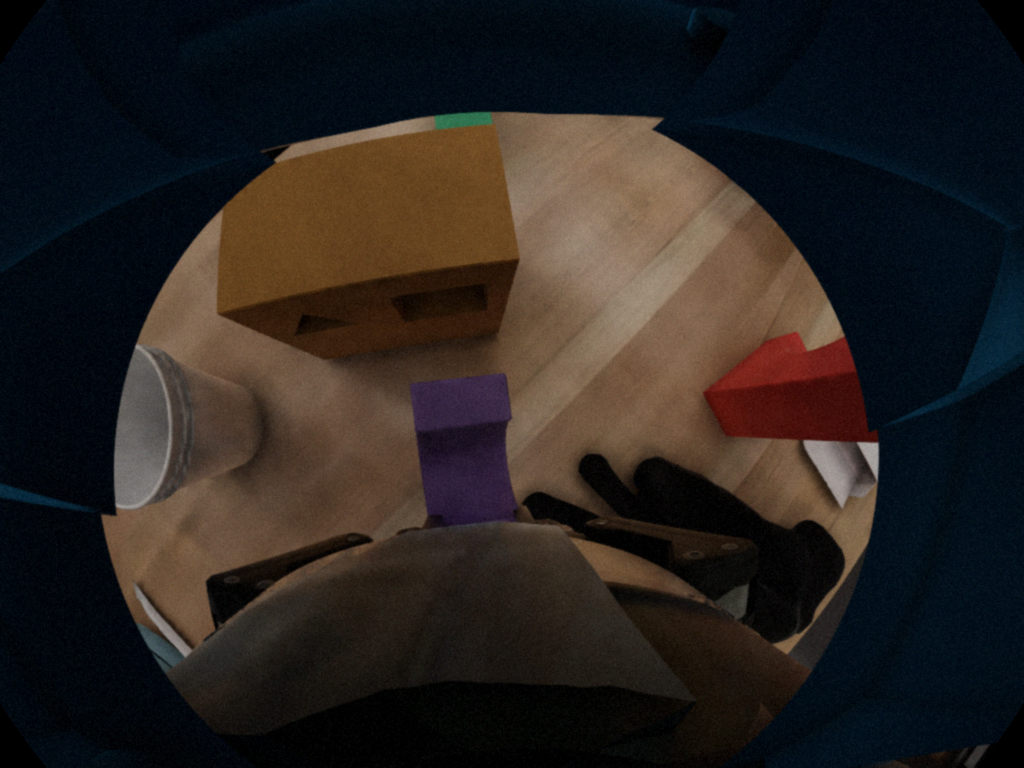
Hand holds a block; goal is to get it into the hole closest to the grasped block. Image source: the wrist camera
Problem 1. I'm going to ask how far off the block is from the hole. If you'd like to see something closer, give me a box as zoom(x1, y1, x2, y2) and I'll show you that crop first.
zoom(190, 240, 600, 650)
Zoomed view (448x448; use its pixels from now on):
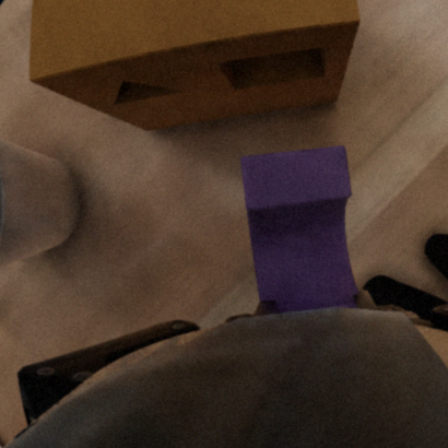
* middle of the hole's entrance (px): [276, 70]
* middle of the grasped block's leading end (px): [288, 156]
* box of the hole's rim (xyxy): [216, 46, 328, 89]
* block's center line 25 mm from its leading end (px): [296, 220]
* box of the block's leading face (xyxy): [239, 144, 346, 166]
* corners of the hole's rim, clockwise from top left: [216, 63], [328, 46], [324, 76], [234, 89]
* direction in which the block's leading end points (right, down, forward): [-0.13, -0.99, 0.08]
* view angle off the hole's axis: 74°
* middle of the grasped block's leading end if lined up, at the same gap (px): [287, 155]
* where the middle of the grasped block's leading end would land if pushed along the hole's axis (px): [277, 74]

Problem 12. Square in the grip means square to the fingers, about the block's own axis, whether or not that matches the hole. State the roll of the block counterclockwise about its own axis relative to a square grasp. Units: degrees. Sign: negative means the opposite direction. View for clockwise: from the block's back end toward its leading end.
-8

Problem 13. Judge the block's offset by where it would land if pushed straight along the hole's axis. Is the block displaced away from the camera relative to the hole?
Yes

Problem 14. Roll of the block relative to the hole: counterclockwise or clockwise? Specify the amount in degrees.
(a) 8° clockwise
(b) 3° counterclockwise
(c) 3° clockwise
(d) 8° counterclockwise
a

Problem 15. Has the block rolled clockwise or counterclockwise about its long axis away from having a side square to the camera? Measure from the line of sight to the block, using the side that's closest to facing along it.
clockwise

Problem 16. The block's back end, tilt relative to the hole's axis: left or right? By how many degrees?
1° left
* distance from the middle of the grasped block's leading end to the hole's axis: 5.9 mm
